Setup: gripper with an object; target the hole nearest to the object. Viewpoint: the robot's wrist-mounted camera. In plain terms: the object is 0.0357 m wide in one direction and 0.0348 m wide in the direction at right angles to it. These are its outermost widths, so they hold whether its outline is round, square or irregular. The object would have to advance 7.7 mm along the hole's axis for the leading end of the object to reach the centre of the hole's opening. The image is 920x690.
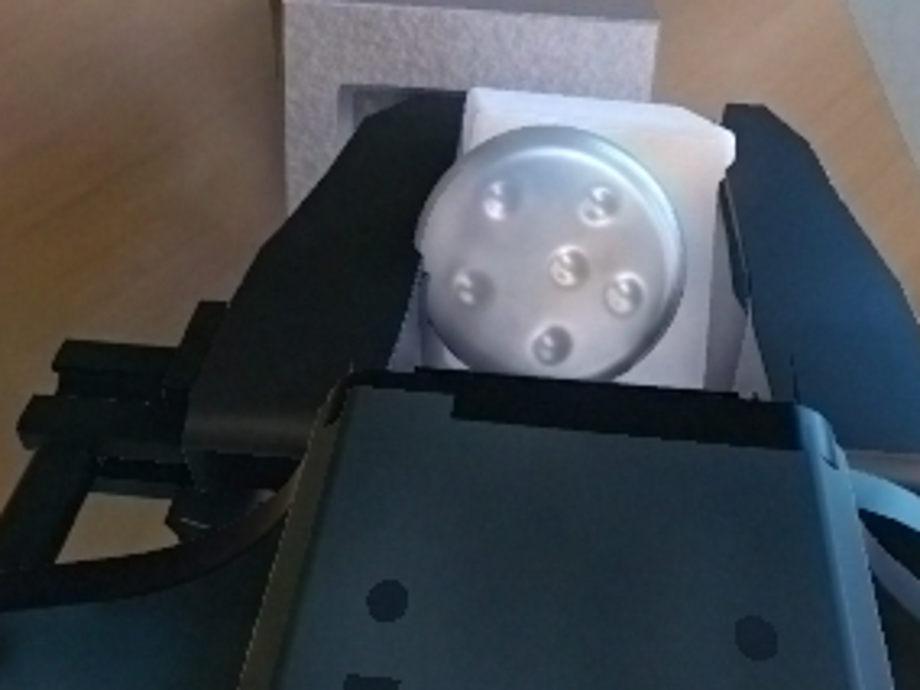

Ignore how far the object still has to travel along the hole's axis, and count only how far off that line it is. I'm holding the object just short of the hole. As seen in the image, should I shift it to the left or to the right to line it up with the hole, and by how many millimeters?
To the left, 20 mm

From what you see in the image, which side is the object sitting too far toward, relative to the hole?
The right

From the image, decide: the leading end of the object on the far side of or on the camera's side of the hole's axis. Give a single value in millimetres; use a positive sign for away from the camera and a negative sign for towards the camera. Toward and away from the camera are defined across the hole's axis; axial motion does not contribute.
-4

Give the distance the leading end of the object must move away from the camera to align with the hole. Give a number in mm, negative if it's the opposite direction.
4

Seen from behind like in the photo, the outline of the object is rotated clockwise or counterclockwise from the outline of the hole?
clockwise

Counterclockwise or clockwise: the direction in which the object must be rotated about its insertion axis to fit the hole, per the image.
counterclockwise

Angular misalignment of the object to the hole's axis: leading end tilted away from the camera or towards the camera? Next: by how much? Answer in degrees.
Away, 18 degrees

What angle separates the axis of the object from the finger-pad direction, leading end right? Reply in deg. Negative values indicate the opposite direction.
-3
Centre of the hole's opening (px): (443,192)
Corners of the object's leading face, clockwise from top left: (463,86), (683,106), (663,322), (443,300)
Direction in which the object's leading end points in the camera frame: [0.03, 0.00, 1.00]
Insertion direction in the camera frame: [0.05, -0.31, 0.95]
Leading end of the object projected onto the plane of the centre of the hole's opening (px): (562,184)
